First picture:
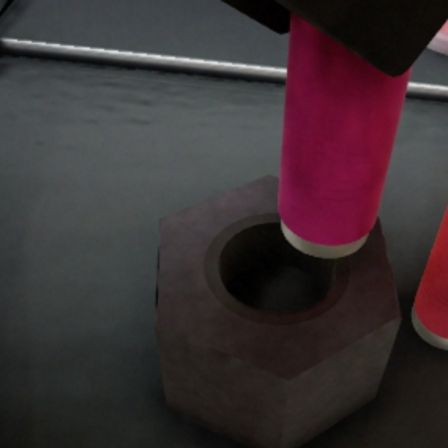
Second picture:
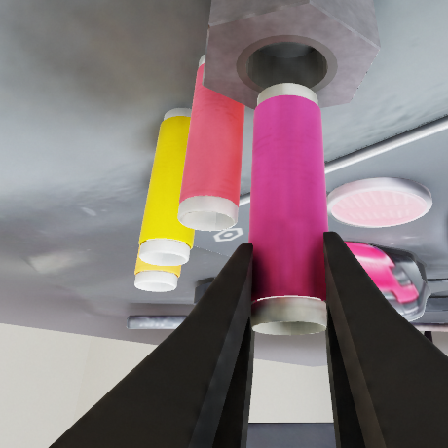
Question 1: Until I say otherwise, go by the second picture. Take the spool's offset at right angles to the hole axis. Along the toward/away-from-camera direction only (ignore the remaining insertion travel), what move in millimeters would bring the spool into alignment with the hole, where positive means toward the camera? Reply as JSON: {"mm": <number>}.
{"mm": 13.0}
